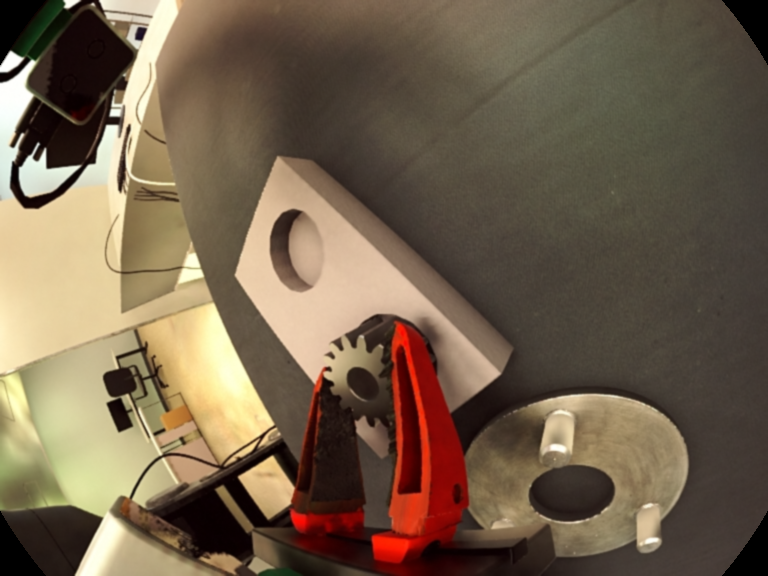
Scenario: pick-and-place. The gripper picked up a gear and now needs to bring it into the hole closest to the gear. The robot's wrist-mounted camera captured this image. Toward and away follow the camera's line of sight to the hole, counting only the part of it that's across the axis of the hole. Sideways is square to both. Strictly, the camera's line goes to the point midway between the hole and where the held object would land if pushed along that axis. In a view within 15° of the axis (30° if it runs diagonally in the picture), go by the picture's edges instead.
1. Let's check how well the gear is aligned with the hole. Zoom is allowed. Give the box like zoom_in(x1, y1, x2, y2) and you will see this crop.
zoom_in(280, 290, 470, 480)
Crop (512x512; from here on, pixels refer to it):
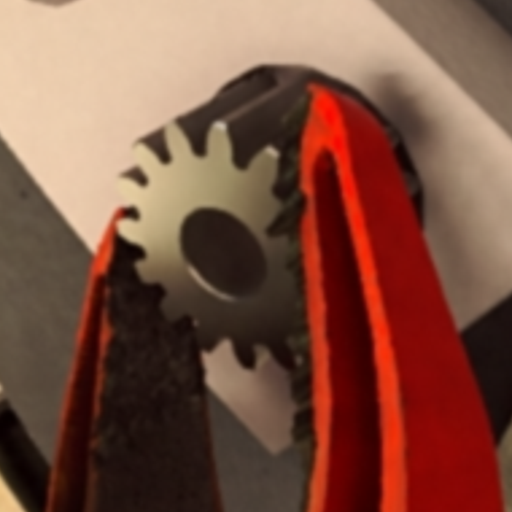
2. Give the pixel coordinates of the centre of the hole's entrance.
(302, 191)
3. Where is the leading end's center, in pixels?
(307, 187)
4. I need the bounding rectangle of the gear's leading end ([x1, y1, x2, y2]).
[207, 70, 421, 293]
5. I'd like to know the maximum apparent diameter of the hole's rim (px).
265 px
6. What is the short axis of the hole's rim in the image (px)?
202 px
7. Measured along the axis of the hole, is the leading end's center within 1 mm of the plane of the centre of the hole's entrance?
Yes
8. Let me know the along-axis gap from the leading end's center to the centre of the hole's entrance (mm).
0.9 mm
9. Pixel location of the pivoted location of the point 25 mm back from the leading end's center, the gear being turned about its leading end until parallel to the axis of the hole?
(218, 252)
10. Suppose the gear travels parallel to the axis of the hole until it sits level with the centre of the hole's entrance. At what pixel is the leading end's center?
(309, 185)
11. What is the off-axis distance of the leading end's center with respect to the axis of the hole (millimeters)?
2.2 mm
